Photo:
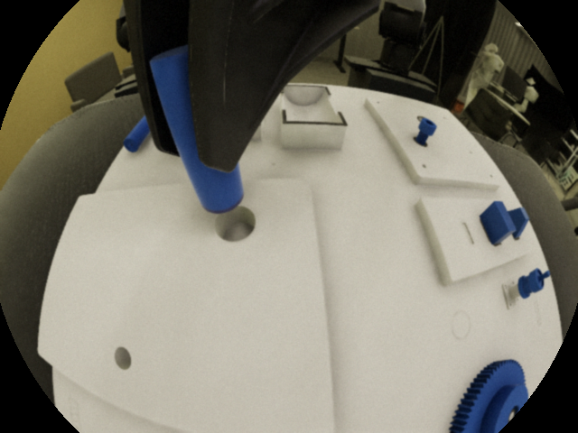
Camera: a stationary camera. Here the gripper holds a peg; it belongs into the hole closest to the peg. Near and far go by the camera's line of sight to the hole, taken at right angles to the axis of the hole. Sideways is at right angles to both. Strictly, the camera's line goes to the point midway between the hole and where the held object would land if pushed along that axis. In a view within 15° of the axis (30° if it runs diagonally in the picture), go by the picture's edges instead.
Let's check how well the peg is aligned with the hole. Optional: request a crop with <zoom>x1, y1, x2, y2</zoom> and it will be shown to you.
<zoom>60, 20, 360, 320</zoom>
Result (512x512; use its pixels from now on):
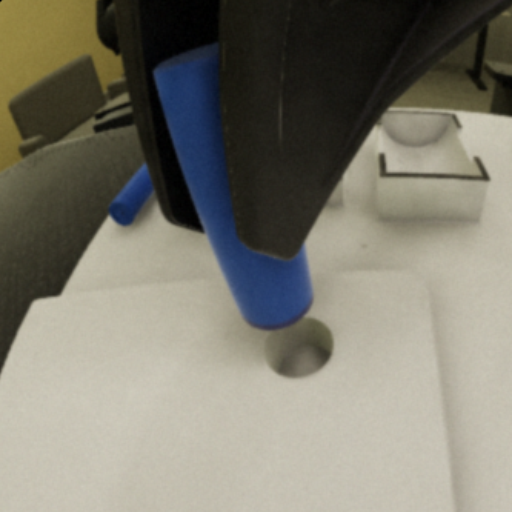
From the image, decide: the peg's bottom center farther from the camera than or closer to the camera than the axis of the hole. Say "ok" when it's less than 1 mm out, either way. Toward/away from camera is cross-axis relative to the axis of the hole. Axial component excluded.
farther
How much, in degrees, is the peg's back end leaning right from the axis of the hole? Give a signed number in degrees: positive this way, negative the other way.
1
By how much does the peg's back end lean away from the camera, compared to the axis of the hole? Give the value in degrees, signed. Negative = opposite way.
0
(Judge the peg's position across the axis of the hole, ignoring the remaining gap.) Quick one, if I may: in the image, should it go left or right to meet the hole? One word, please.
right
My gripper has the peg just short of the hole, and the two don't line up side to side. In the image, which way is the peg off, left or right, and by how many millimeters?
Left, 1.2 mm
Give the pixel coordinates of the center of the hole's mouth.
[298, 345]
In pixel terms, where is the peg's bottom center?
[276, 299]
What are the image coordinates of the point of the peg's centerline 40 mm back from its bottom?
[227, 111]
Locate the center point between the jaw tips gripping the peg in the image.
[227, 239]
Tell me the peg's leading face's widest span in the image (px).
77 px
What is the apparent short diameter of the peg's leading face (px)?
57 px
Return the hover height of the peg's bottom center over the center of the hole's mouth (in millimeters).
14.5 mm
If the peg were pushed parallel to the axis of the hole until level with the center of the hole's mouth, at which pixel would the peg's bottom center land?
[290, 338]
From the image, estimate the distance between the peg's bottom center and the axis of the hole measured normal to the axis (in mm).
3.0 mm
